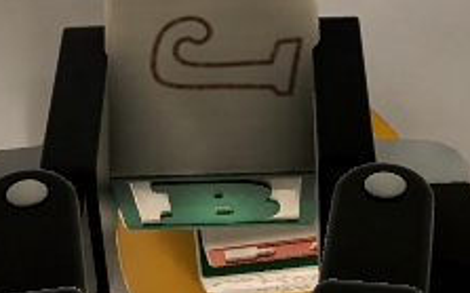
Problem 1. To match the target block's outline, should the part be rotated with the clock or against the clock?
against
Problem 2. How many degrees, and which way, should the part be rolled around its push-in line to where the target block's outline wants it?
6° counterclockwise.
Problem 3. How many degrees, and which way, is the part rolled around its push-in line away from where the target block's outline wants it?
6° clockwise.
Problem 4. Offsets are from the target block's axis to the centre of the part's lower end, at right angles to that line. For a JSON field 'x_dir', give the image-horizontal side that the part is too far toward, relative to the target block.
left
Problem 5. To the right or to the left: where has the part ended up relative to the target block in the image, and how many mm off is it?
To the left, 10.3 mm
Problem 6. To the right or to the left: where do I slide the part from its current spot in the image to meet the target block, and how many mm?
To the right, 10.3 mm
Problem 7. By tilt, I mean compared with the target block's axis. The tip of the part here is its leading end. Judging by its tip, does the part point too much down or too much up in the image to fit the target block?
down
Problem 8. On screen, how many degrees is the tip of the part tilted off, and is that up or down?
8°, down
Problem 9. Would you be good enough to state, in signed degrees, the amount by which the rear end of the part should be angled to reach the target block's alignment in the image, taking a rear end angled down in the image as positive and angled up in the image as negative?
+8°
